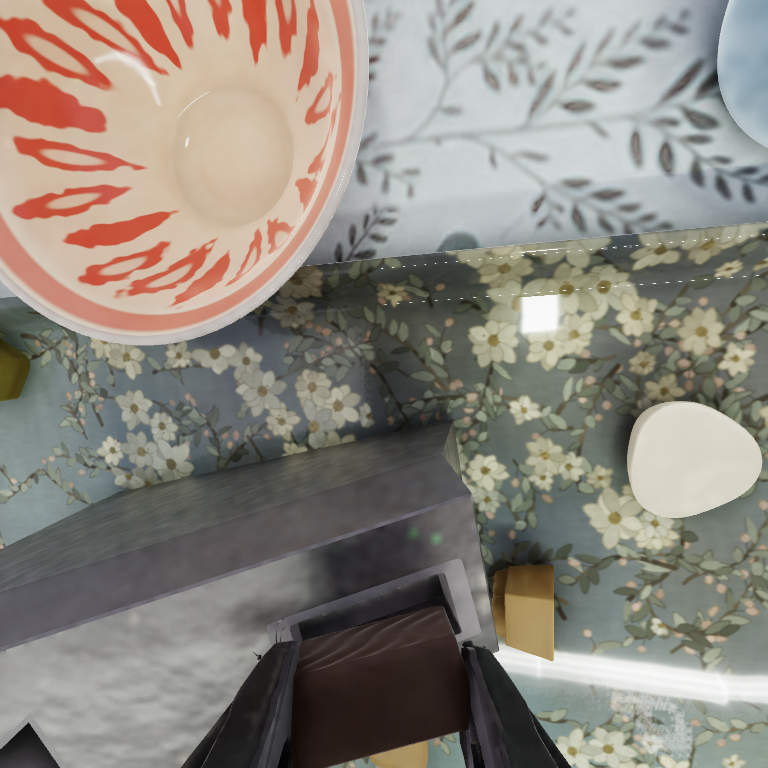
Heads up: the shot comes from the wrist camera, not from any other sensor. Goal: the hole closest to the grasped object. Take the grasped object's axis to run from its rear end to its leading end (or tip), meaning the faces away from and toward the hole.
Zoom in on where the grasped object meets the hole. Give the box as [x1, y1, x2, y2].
[210, 458, 520, 768]
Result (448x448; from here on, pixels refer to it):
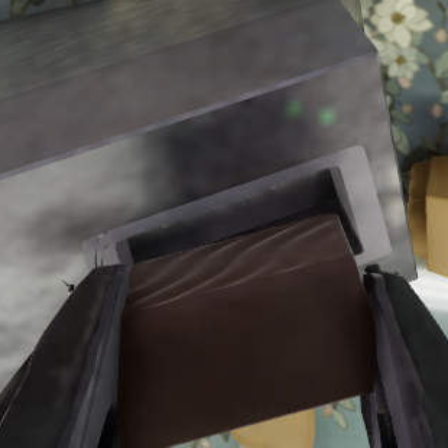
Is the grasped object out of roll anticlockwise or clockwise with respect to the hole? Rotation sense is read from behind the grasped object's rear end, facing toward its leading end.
Clockwise
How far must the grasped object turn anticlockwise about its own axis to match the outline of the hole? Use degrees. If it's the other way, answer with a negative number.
+2
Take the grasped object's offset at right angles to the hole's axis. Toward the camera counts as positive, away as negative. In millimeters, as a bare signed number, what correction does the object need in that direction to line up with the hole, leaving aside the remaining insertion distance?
1.6
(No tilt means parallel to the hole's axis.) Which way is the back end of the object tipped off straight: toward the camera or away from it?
The back end is tipped toward the camera.
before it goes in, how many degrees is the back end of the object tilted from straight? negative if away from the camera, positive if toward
+29°
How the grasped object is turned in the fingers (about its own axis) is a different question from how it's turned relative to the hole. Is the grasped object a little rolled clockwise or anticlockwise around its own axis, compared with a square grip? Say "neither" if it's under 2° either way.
Anticlockwise
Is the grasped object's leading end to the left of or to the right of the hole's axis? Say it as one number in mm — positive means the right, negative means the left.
-0.9
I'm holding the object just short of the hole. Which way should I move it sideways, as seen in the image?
Right.
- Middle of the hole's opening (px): (242, 248)
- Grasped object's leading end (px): (245, 285)
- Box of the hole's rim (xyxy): [107, 161, 364, 334]
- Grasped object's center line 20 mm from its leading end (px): (244, 351)
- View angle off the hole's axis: 46°
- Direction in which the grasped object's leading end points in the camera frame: [0.00, 0.16, 0.99]
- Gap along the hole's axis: 5.2 mm
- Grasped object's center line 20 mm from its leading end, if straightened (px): (280, 418)
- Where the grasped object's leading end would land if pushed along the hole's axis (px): (238, 258)
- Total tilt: 30°
